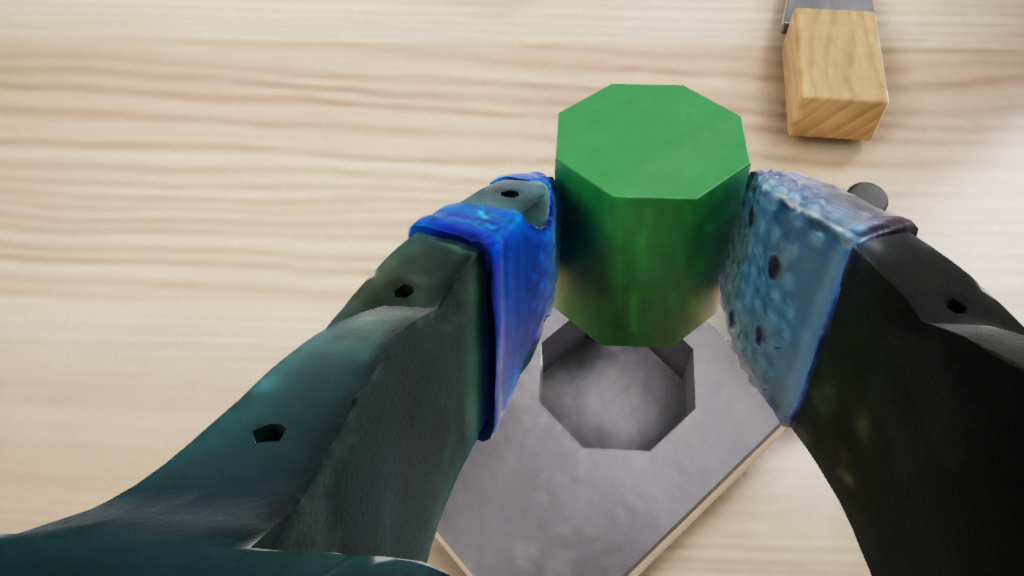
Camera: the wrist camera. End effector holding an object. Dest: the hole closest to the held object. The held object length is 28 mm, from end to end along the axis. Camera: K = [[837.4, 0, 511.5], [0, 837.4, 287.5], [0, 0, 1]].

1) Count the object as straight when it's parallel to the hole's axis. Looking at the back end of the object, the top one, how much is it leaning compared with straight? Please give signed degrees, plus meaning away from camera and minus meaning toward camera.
+15°
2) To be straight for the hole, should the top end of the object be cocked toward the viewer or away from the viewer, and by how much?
Toward the viewer, 15°
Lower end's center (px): [633, 286]
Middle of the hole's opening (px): [616, 374]
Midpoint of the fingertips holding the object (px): [640, 181]
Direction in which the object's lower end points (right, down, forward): [0.03, 0.68, 0.73]
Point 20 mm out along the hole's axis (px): [624, 329]
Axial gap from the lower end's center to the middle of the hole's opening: 35 mm
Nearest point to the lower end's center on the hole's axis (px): [631, 287]
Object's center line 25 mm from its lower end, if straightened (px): [649, 192]
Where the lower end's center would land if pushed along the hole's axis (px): [617, 374]
